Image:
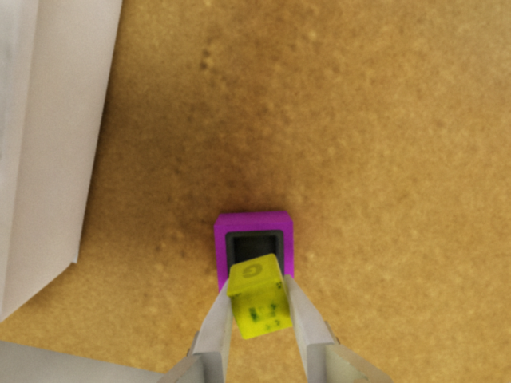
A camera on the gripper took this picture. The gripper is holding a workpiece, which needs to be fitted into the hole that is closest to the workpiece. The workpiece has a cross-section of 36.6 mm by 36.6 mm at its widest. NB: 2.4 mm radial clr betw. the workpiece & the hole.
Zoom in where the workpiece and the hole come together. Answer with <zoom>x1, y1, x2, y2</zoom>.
<zoom>200, 200, 320, 320</zoom>
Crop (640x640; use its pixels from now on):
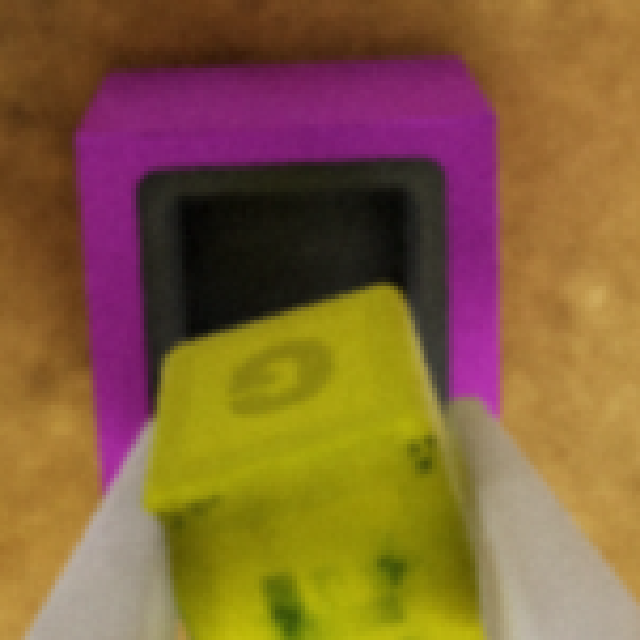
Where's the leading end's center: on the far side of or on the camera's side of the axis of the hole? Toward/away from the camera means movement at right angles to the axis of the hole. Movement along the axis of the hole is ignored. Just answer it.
far side
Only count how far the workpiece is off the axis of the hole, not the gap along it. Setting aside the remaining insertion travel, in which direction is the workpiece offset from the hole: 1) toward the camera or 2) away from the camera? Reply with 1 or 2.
2
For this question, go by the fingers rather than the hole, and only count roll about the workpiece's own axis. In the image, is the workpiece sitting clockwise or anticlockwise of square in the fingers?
anticlockwise
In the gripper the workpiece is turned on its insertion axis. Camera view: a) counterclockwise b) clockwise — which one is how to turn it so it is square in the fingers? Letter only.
b
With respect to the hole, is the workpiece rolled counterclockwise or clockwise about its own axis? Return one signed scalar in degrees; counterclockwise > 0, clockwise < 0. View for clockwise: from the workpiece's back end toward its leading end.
15
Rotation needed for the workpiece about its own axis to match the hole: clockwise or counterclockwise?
clockwise
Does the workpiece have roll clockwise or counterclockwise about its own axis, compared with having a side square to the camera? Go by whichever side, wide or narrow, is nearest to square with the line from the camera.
counterclockwise
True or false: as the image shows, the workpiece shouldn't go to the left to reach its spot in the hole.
False
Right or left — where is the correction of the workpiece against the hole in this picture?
Left
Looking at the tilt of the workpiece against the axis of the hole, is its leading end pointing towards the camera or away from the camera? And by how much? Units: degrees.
2° towards
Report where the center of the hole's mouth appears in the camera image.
[296, 309]
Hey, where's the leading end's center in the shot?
[314, 414]
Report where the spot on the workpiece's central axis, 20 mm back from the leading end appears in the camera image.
[320, 503]
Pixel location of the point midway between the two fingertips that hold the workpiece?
[317, 465]
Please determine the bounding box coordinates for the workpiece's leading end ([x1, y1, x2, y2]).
[163, 274, 460, 547]
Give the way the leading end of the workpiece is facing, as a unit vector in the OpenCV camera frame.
[-0.03, -0.20, 0.98]
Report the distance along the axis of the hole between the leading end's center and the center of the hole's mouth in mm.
19.4 mm
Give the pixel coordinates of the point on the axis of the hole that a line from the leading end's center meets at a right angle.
[299, 371]
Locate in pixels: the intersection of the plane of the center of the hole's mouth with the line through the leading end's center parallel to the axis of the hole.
[310, 348]
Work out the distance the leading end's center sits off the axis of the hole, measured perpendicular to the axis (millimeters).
7.4
